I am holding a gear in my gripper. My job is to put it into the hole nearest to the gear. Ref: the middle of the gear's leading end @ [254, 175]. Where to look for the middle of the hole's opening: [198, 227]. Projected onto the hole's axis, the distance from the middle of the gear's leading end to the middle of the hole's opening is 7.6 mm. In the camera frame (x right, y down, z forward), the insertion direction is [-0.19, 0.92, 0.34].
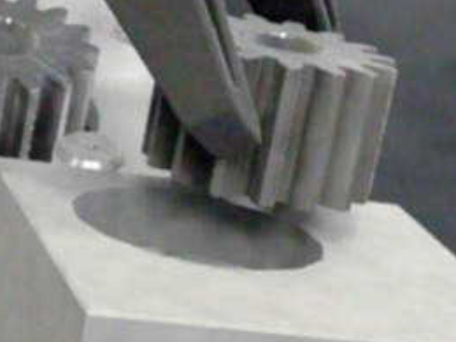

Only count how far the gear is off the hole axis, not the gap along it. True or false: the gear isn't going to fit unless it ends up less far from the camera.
True
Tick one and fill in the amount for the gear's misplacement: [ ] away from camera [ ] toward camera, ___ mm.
Away from camera, 15 mm
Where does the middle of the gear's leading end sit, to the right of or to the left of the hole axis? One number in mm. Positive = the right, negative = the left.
8
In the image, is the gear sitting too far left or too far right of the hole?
Right
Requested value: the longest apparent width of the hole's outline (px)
256 px
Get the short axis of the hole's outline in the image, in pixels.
67 px
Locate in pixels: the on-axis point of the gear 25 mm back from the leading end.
[282, 41]
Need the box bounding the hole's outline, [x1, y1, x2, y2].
[72, 187, 323, 270]
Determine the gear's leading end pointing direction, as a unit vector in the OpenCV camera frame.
[-0.19, 0.92, 0.35]
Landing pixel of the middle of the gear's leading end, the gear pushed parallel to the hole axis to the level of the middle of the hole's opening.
[246, 215]
